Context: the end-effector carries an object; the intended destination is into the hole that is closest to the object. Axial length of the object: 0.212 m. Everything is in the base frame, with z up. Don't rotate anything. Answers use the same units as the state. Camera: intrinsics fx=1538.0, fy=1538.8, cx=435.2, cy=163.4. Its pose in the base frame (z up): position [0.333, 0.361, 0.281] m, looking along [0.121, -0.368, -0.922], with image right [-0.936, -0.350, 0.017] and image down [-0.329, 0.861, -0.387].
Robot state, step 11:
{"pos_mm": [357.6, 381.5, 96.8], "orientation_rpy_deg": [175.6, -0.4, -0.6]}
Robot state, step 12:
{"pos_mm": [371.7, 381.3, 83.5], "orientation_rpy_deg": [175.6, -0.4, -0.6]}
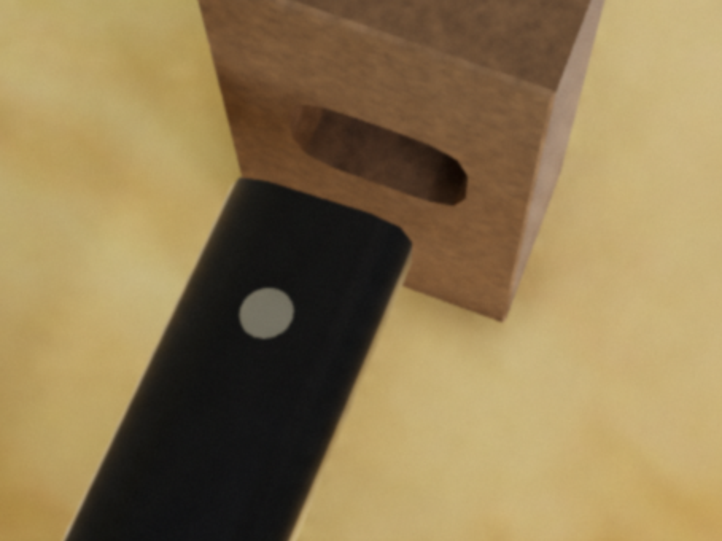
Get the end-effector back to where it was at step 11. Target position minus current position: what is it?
[-14.1, 0.2, 13.3]
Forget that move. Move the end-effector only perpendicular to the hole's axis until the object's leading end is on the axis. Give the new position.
[369.9, 381.3, 73.9]
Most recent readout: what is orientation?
[175.6, -0.4, -0.6]
